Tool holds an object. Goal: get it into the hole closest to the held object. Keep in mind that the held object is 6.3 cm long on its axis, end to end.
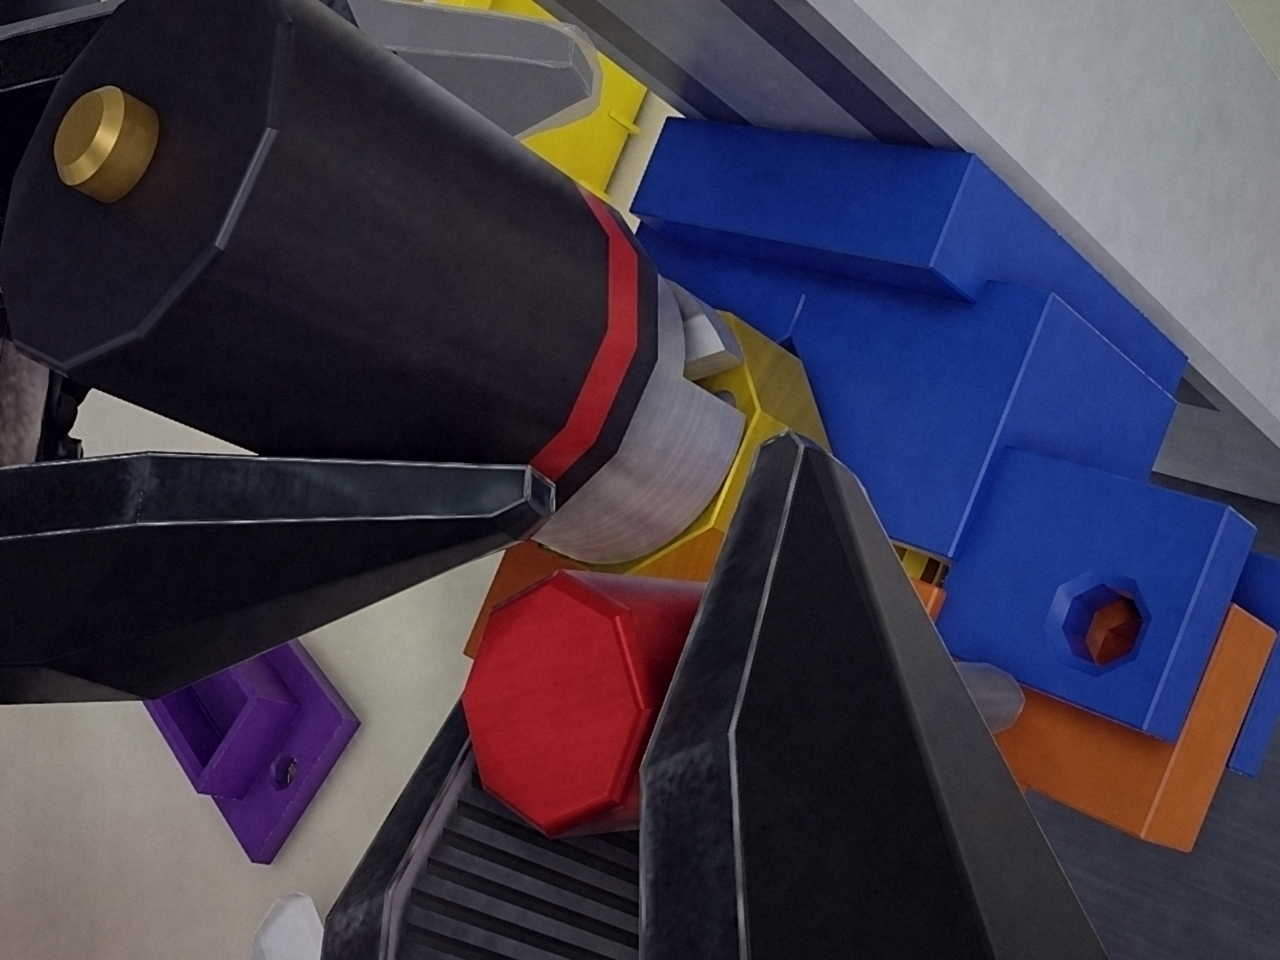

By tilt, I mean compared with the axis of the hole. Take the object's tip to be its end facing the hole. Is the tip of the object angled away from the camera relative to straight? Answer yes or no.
yes
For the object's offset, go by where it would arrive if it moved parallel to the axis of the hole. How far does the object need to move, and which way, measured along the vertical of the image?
9.8 mm toward the top
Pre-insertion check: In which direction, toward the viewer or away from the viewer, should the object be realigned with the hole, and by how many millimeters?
Toward the viewer, 1.3 mm
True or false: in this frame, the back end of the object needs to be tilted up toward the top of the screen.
True
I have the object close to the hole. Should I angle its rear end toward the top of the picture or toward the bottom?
Top
